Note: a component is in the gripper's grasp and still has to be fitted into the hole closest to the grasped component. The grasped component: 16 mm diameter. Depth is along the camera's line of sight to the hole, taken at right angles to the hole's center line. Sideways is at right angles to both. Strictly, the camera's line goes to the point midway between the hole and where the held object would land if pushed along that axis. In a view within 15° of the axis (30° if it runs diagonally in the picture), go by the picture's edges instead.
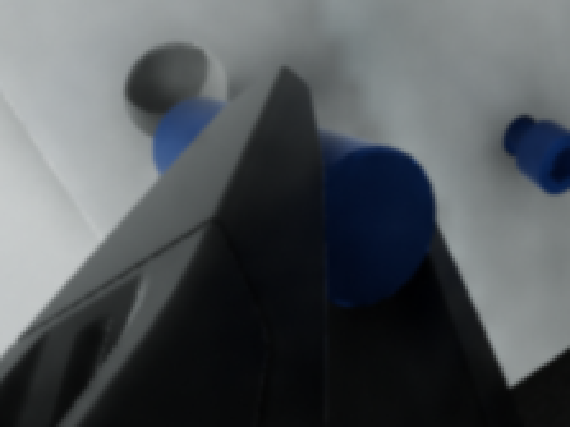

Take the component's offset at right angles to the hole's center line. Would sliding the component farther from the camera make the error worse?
Yes

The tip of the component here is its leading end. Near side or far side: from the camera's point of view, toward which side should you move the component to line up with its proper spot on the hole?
Near side

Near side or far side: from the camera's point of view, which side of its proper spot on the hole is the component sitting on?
Far side

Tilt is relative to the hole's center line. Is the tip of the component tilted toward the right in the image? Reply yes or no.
no

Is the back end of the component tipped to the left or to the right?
right

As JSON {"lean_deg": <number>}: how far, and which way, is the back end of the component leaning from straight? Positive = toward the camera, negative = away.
{"lean_deg": 7}
